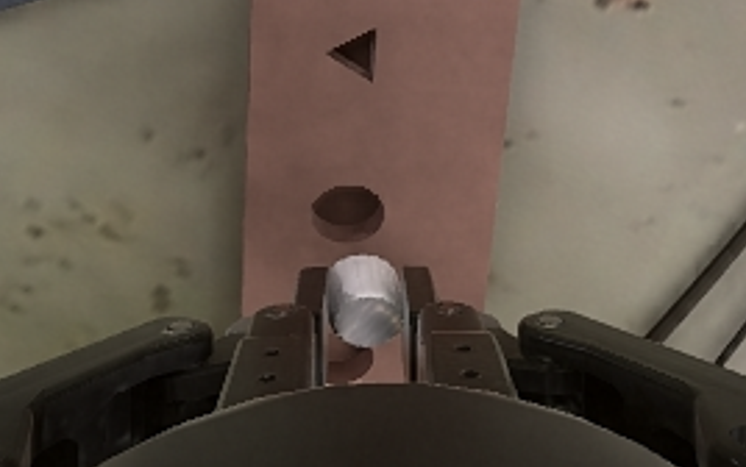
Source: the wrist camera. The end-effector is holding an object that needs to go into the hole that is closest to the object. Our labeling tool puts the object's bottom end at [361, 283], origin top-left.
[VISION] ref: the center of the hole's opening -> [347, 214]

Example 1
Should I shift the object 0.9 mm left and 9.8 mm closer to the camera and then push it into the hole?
Not yet. Swing the object's back end 2° farther from the camera, pivoting on its leading end. Then make that move, and push it straight in.

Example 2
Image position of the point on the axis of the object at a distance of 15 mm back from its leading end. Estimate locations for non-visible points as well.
[366, 319]

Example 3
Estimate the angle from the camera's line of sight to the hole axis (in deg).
28°

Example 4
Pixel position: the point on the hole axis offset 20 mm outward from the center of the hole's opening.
[353, 254]

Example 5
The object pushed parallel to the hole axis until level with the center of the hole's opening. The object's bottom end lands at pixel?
[355, 245]
